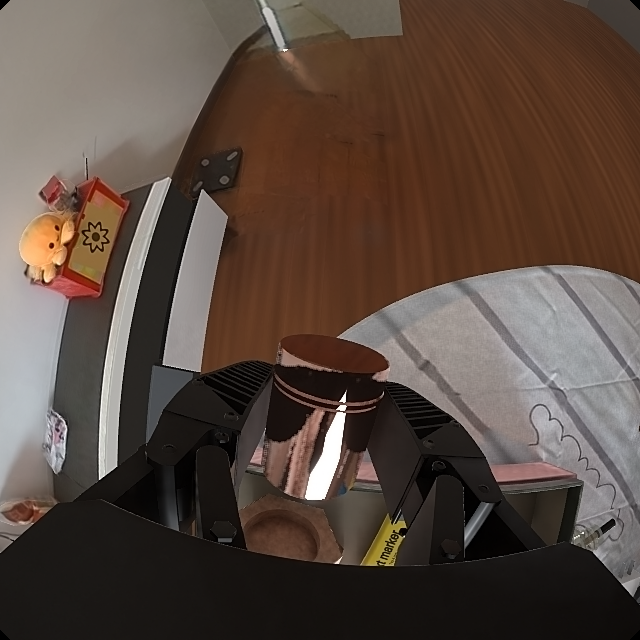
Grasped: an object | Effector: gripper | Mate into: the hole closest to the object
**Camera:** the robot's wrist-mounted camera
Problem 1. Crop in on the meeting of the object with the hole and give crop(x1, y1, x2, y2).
crop(170, 240, 560, 630)
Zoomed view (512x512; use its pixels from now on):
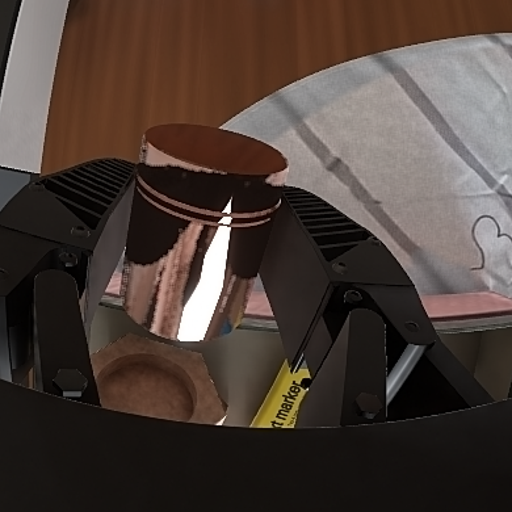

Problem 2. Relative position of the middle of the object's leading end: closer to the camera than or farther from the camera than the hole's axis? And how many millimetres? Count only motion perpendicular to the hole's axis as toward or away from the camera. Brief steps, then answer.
Leading end at (182, 300), hole at (145, 393)
Gap along the axis ≈ 64.7 mm
Pushed straight in, it lands at (163, 390)
Its miss has a component of 5.4 px farther from the camera
Scale that way ≈ 1.81 px/mm
Offset = 5.4 / 1.81 = 3.0 mm
Answer: Farther, 3.0 mm

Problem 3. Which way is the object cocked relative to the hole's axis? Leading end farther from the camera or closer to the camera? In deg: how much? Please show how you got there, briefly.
If it were straight, the object would be seen about 43° from end-on
It's seen about 52° from end-on
Its tail end leans 52 - 43 = 9° farther from the camera, so its leading end points closer to the camera
Answer: Closer, 9°

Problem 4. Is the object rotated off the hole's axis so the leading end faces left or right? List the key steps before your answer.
Leading end at (182, 300)
50 mm back along its center line: (212, 167)
If it were straight, that would be at (205, 176)
The difference has a component of 6.4 px right
At about 3.54 px/mm, that's 6.4 / 3.54 = 1.8 mm
Its tail end leans asin(1.8 / 50) = 2° that way, so its leading end points left
Answer: Left

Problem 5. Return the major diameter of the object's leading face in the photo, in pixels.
126 px

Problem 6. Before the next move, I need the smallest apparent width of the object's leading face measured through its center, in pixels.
76 px

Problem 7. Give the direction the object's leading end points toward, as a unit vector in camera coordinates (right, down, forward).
[-0.19, 0.96, 0.19]

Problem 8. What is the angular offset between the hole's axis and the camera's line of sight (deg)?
29°

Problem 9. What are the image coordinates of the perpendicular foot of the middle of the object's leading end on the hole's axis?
(158, 302)

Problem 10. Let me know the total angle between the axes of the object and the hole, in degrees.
9°
